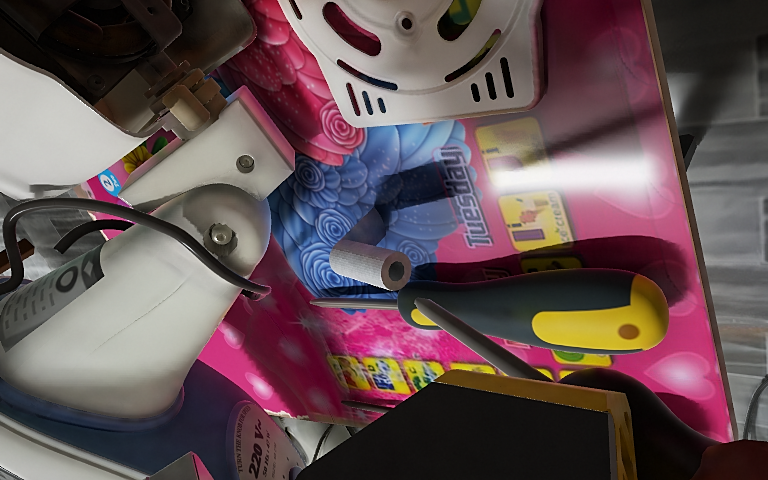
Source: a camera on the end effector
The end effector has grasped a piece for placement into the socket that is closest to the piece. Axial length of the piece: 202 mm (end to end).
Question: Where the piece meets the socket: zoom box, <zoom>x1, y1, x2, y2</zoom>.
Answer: <zoom>350, 240, 460, 350</zoom>
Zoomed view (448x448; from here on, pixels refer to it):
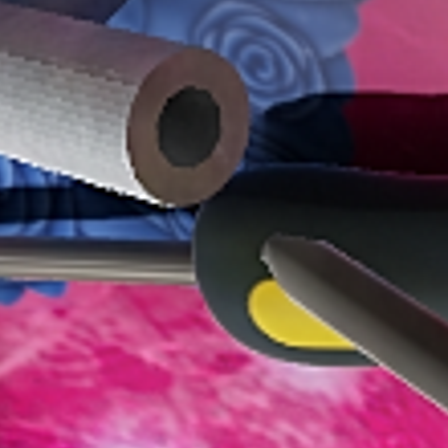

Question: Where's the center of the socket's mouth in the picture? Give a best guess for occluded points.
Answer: (189, 127)

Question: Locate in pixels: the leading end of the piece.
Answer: (276, 249)

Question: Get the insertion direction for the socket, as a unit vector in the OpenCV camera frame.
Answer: [-0.61, -0.13, 0.78]

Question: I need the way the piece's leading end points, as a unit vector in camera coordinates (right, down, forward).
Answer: [-0.43, -0.24, 0.87]

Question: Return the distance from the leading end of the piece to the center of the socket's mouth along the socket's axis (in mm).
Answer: 18.7 mm

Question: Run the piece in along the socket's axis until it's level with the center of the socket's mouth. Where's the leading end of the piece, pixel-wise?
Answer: (156, 211)

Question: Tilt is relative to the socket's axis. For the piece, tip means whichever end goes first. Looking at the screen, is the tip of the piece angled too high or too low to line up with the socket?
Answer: Too high

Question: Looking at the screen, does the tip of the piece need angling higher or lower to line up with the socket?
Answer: Lower

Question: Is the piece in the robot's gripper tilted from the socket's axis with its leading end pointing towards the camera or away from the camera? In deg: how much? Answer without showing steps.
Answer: Away, 10 degrees

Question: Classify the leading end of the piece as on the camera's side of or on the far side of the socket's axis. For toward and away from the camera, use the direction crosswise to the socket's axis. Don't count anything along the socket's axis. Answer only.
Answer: Camera's side
